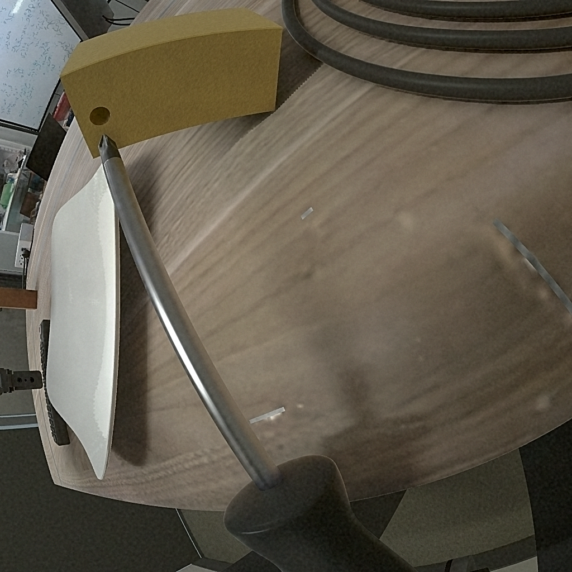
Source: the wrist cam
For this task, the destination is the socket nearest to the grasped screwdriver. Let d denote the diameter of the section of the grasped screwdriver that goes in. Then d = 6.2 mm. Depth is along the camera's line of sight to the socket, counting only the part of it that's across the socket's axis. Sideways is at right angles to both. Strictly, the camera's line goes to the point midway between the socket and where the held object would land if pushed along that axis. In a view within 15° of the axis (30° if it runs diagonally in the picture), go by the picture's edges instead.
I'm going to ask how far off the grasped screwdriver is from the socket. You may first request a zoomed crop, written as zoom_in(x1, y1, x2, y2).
zoom_in(30, 50, 150, 170)
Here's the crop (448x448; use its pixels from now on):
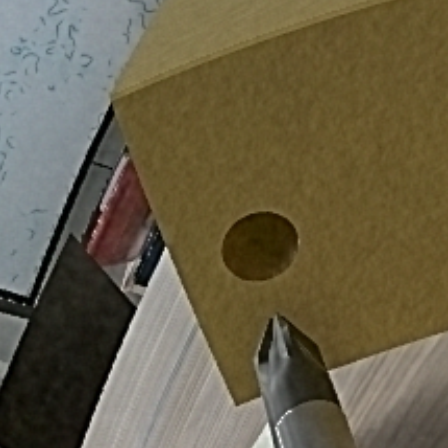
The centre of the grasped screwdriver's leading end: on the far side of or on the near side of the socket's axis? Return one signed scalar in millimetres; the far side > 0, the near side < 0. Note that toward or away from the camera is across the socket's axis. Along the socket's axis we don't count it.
5
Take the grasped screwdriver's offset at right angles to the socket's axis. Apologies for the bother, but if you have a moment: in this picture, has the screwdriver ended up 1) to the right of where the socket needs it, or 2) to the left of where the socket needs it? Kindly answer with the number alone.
1
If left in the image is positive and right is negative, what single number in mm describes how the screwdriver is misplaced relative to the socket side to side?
-2 mm
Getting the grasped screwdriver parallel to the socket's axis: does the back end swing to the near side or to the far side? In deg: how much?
Near side, 6°
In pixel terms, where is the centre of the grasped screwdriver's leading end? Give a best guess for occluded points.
(276, 318)
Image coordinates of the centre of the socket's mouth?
(260, 247)
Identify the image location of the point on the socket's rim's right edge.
(298, 246)
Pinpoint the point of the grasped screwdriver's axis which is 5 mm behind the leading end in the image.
(286, 352)
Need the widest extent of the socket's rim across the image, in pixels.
79 px
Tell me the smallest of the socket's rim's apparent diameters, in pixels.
68 px
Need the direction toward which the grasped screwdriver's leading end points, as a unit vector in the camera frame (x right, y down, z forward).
[-0.51, -0.84, 0.17]
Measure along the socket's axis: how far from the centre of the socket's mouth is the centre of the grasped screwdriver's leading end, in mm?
5 mm
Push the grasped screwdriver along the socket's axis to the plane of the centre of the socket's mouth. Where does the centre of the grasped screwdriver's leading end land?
(278, 290)
